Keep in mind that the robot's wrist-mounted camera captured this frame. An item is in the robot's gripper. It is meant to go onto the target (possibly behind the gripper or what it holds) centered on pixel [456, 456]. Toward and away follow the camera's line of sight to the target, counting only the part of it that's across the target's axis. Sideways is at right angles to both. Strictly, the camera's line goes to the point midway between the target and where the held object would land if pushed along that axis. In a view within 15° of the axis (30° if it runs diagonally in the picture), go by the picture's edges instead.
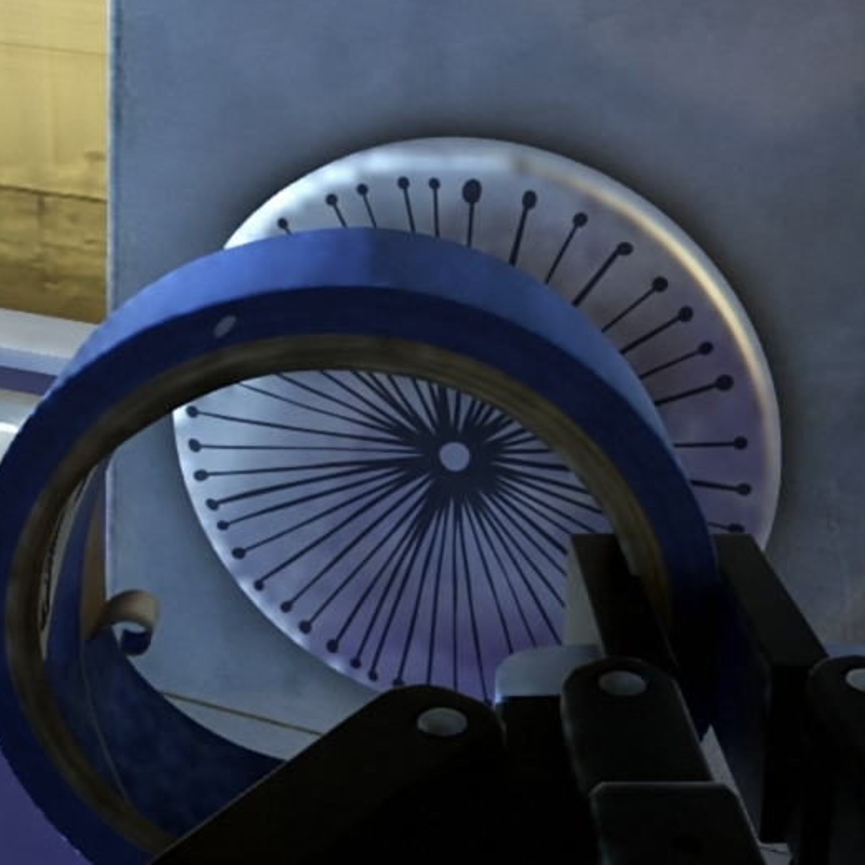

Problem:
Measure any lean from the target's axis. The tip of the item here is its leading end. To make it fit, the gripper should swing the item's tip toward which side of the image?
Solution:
Right
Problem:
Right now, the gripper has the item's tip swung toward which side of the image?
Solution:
Left
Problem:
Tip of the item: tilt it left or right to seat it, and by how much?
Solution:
Right by 14°
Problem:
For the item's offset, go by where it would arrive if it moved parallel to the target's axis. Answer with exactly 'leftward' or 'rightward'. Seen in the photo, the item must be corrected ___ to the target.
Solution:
rightward
